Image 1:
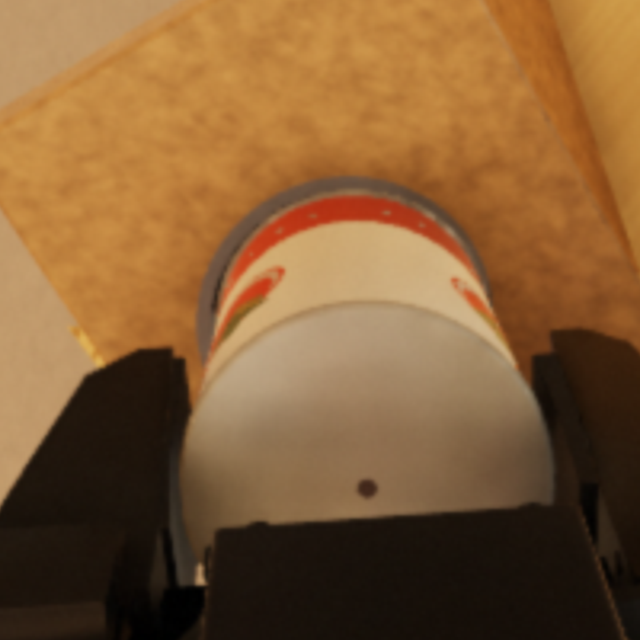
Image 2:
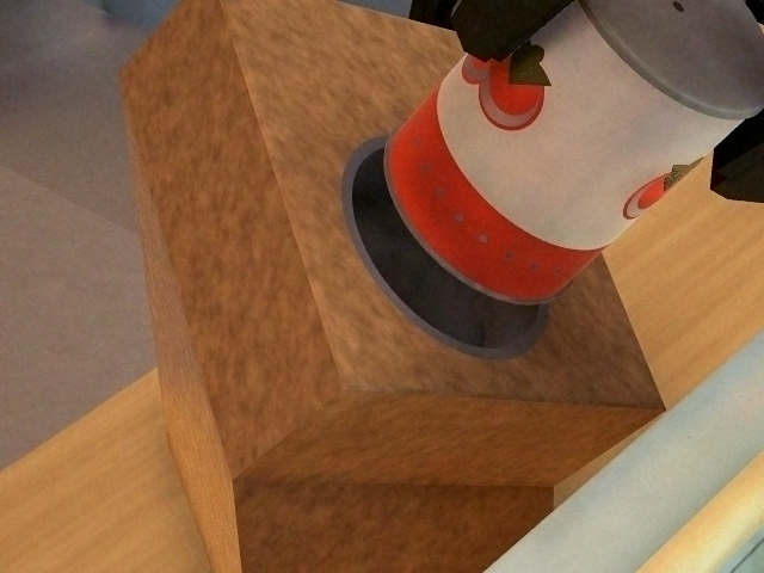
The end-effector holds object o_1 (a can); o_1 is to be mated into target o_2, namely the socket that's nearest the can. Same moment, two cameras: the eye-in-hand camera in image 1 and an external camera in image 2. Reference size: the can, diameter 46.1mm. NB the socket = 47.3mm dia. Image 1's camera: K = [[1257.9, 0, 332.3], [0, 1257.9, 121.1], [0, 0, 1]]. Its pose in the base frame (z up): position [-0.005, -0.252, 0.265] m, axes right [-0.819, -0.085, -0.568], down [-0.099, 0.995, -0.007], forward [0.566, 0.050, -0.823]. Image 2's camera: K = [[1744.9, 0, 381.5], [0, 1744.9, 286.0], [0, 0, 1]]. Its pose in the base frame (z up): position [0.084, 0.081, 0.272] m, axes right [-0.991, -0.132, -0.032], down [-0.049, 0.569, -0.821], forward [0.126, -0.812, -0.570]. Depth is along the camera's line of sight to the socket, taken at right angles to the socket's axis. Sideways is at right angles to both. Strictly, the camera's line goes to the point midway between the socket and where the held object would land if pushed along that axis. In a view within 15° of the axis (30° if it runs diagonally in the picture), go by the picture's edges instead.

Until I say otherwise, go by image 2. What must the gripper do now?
Tilt the can's back end 4° down in the image and 2° away from the camera, pivoting on its leading end. Move the can 1.2 mm down in the image and 2.9 mm toward the camera. Then push it straight in.
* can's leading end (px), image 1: (353, 323)
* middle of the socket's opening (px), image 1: (346, 321)
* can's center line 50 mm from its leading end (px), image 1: (364, 453)
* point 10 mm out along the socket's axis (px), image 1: (352, 341)
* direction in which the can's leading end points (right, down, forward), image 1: [-0.01, -0.18, 0.98]
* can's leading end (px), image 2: (482, 207)
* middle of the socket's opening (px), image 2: (448, 244)
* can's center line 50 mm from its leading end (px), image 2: (643, 41)
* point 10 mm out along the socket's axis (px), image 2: (480, 217)
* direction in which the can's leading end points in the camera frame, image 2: [-0.54, 0.56, 0.63]
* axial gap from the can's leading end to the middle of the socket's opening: 9.9 mm
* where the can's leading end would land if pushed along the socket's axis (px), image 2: (450, 234)
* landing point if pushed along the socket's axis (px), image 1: (347, 304)
